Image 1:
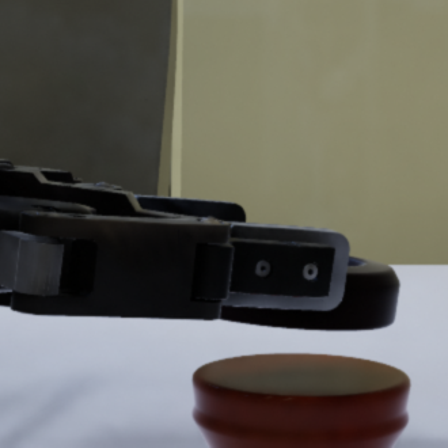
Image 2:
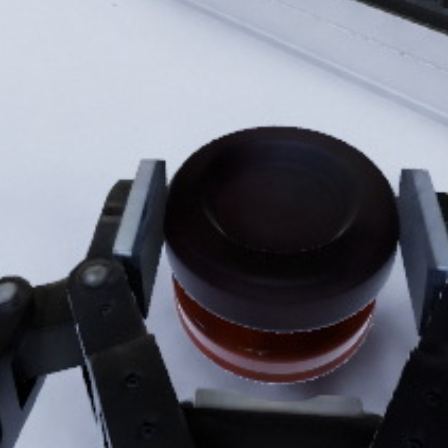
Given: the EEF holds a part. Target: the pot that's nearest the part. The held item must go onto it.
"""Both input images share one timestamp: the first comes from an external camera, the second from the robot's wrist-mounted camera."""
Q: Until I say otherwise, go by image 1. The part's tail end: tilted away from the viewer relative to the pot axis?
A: Yes
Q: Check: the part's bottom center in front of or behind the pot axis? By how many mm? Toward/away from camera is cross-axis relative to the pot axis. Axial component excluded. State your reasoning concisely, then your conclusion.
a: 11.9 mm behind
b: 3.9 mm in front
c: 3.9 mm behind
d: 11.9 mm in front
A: Image 1: bottom at (283, 313), pot at (301, 373)
Image 2: bottom at (278, 235), pot at (274, 256)
Let g be the gap along the axis, d the offset away from image 1's camera, and s the offset to the right in image 1
s ≈ -5.8 mm
In image 1 it looks 17.5 mm out along the axis: 0.98 g + 0.21 d = 17.5
In image 2 it looks 1.0 mm across the axis (right is positive): -0.9 d + 0.43 s = 1.0
Solving: g = 18.7 mm, d = -3.9 mm
Answer: b
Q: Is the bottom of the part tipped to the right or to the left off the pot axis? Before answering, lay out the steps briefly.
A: Bottom at (283, 313)
10 mm back along its center line: (286, 280)
If it were straight, that would be at (283, 280)
The difference has a component of 2.4 px to the right
At about 3.4 px/mm, that's 2.4 / 3.4 = 0.7 mm
Its tail end leans asin(0.7 / 10) = 4° that way, so its bottom points to the left
Answer: Left
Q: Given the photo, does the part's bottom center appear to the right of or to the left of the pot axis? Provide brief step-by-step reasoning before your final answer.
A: Bottom at (283, 313), pot at (301, 373)
Gap along the axis ≈ 18.7 mm
Pushed straight on, it lands at (281, 375)
Its miss has a component of 19.5 px to the left
Scale that way ≈ 3.37 px/mm
Offset = 19.5 / 3.37 = 5.8 mm
Answer: Left
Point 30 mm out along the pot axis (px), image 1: (303, 273)
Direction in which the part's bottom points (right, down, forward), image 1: [-0.09, 0.99, 0.08]
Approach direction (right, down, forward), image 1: [-0.01, 0.99, 0.13]
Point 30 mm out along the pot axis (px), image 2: (276, 189)
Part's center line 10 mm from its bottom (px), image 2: (279, 209)
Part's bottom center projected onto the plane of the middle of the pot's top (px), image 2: (277, 276)
